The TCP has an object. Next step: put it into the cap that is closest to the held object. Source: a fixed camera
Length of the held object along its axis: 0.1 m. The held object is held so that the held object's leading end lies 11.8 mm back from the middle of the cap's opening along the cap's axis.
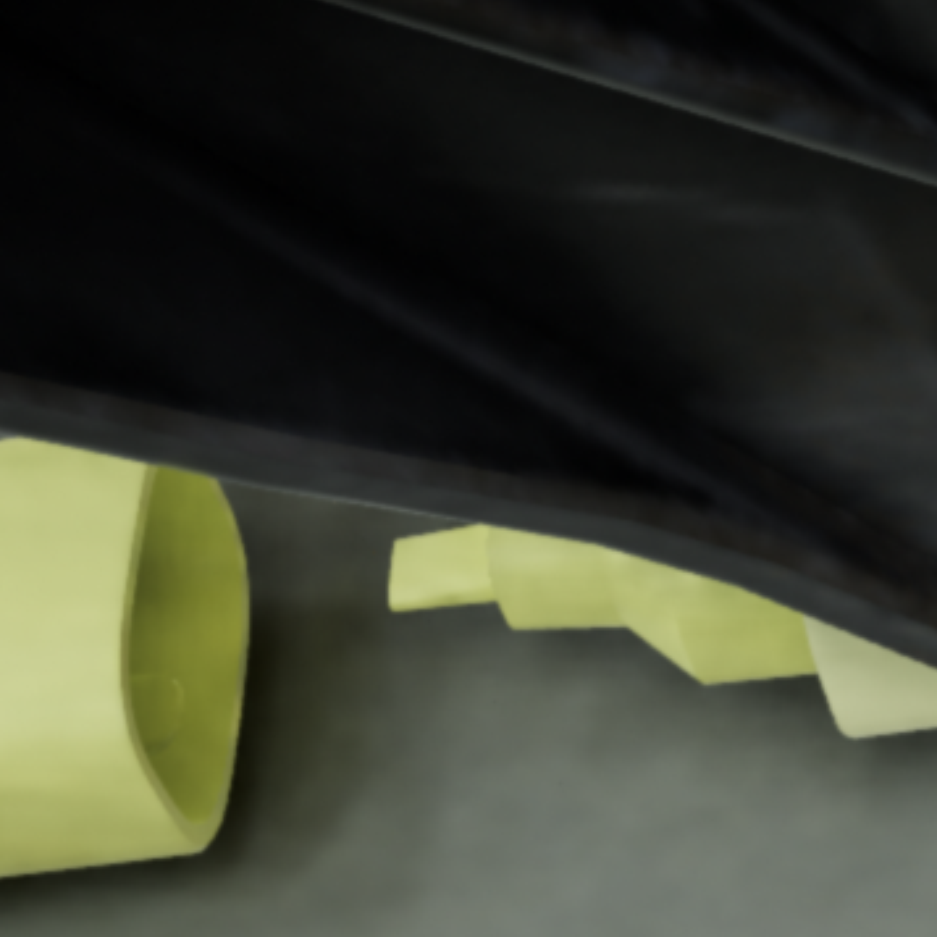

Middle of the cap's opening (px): (188,631)
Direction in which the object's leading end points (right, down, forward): [-0.99, 0.13, 0.10]
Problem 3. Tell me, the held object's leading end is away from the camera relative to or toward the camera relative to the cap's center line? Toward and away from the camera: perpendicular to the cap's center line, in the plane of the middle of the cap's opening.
Toward
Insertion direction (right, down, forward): [-0.99, 0.13, 0.08]
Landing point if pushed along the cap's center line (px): (178,604)
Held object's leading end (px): (394,575)
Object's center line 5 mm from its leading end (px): (486,562)
